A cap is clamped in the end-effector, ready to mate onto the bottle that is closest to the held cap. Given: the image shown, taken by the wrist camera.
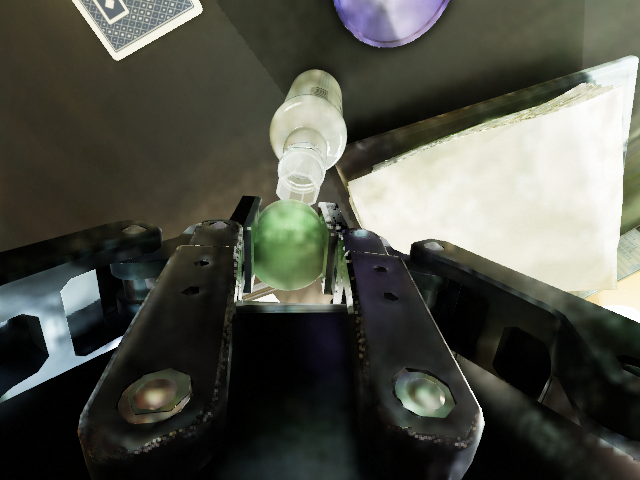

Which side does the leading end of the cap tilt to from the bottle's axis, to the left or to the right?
left

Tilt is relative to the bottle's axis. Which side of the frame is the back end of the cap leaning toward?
Right
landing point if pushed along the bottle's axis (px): [297, 188]
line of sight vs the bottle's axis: 31°

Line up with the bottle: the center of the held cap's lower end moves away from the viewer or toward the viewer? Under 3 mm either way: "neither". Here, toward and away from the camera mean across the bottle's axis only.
neither
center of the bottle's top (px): [297, 190]
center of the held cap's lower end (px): [289, 228]

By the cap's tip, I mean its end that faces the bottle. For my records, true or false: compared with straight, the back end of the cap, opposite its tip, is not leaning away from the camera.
True

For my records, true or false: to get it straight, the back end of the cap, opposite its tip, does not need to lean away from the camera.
False
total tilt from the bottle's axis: 9°
